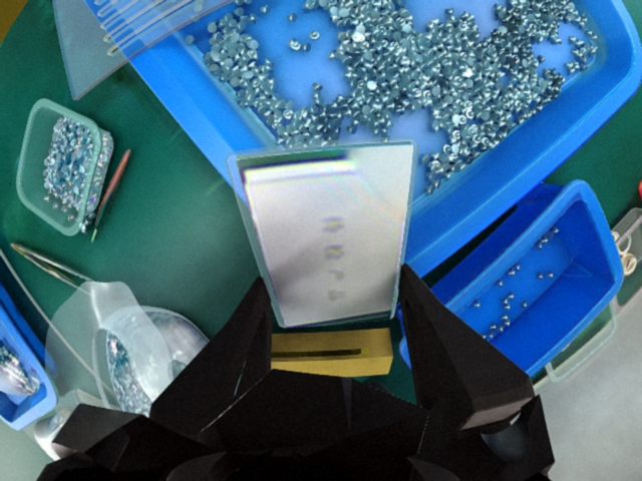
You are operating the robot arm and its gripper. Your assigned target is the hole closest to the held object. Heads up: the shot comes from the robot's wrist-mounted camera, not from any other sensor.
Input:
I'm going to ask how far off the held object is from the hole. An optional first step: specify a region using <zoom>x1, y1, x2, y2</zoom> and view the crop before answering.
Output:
<zoom>180, 70, 510, 400</zoom>
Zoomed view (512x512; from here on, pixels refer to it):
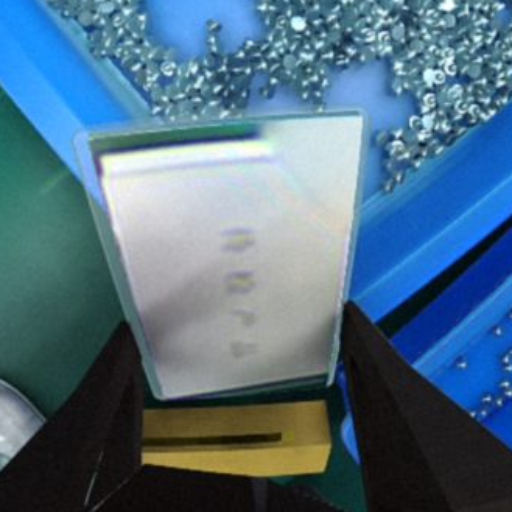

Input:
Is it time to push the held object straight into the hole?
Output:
Not yet. Shift the held object 18 mm left and 2 mm towards the camera. Then slide it straight in.

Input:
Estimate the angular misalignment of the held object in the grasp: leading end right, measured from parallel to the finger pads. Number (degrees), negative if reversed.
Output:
-1
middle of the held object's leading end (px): [243, 393]
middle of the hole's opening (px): [201, 441]
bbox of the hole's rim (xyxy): [123, 432, 282, 446]
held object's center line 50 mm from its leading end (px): [235, 293]
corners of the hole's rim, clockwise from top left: [124, 437], [281, 432], [282, 441], [123, 446]
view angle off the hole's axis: 24 degrees
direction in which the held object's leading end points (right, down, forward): [0.08, 0.70, 0.71]
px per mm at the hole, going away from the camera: 2.4
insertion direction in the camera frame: [0.08, 0.68, 0.72]
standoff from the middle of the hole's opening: 28 mm
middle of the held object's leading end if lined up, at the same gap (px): [191, 407]
